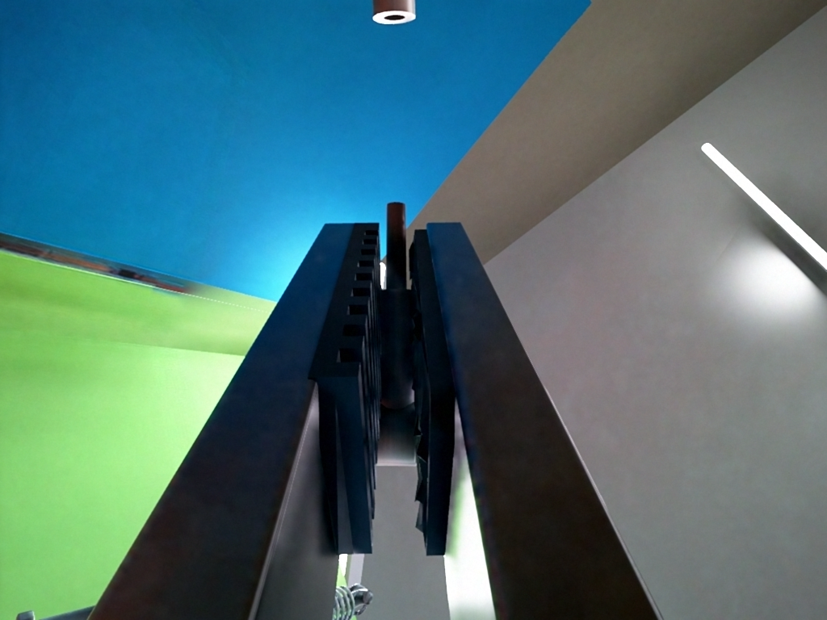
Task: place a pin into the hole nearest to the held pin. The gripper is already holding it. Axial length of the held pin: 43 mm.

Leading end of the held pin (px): x=396, y=203
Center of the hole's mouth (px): x=394, y=16
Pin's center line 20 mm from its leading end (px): x=396, y=322
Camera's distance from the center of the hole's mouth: 7.8 cm
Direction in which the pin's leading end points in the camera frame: [-0.01, -1.00, 0.06]
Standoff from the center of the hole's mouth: 27 mm
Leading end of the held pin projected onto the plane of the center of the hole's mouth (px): x=394, y=10

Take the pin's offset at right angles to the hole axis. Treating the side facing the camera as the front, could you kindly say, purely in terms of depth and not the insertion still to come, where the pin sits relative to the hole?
In front of it

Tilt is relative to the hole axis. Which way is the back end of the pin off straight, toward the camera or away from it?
Toward the camera, by 22°.
